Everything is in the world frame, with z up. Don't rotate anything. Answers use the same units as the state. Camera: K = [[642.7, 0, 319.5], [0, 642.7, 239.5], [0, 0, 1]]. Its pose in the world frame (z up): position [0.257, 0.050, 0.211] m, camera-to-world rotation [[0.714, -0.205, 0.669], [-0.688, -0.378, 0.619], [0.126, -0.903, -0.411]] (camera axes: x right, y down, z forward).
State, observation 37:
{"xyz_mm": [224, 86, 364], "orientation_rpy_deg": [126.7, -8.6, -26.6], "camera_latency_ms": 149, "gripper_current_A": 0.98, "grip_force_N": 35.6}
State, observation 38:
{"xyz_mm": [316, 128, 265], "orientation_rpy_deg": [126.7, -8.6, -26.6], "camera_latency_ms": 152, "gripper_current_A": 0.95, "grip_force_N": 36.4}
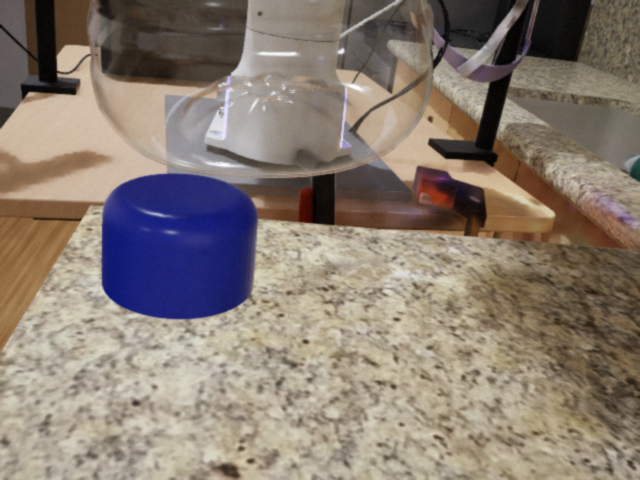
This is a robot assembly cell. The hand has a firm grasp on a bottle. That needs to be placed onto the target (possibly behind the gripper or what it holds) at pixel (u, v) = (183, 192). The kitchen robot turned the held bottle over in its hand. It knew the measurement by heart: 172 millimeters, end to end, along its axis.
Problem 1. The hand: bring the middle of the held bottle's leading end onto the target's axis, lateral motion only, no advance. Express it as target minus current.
[-17, 4, 0]
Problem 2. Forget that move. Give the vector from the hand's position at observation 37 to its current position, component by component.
[92, 42, -99]
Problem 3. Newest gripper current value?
0.95 A
